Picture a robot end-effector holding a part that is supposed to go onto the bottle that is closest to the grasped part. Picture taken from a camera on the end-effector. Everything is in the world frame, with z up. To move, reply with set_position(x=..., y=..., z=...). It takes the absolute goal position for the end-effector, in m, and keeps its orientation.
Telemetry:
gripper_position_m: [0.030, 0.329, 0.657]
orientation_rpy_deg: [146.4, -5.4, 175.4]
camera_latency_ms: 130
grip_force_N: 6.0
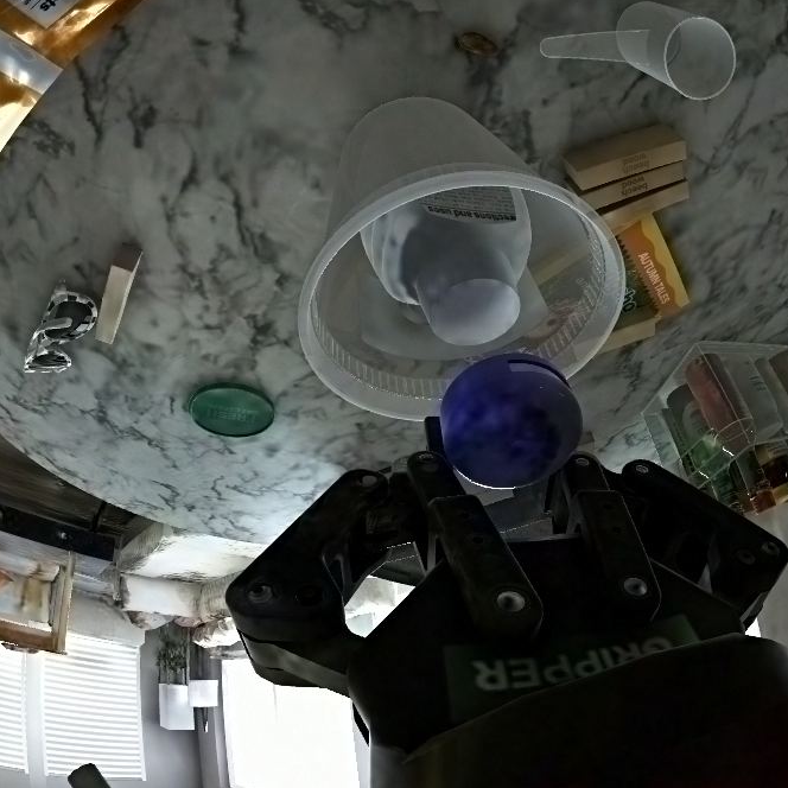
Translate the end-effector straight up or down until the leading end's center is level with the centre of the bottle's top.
set_position(x=0.030, y=0.329, z=0.625)
